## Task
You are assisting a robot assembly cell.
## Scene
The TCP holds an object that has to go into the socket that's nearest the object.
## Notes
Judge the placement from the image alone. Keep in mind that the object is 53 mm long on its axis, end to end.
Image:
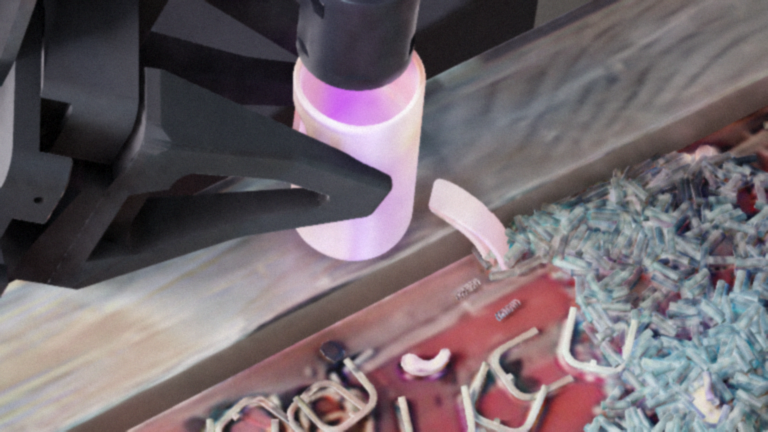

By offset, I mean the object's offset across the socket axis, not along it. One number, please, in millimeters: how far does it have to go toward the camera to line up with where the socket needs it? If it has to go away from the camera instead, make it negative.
+2.1 mm
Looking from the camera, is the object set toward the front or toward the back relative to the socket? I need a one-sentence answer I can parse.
It is set toward the back.
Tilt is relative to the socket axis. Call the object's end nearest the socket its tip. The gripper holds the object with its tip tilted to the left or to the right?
The tip is tilted to the left.
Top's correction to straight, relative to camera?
3° toward the camera.
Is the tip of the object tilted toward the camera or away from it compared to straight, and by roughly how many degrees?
Toward the camera, 3°
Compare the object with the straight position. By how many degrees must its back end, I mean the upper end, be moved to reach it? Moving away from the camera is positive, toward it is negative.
-3°
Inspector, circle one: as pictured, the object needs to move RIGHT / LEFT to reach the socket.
Right
